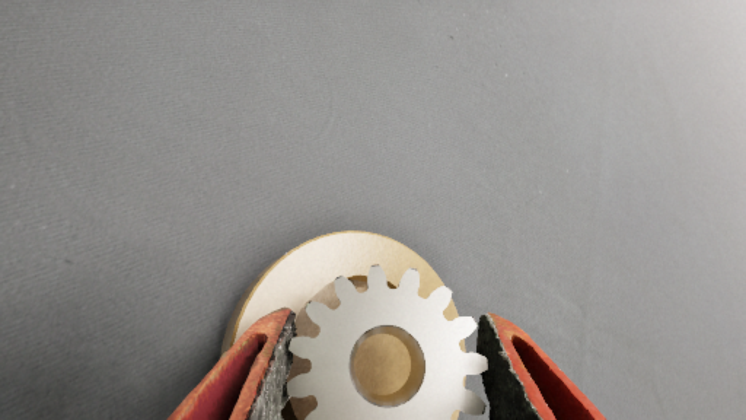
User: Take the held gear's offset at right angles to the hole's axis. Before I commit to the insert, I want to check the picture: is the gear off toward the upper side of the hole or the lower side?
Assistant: It's off toward the lower side in the picture.
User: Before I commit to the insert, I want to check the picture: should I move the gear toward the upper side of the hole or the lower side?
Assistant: Move it toward the upper side in the picture.
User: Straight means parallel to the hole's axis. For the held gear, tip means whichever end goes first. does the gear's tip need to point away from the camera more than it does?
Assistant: no
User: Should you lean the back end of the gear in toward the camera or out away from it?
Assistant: away
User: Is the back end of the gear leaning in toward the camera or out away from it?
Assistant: toward
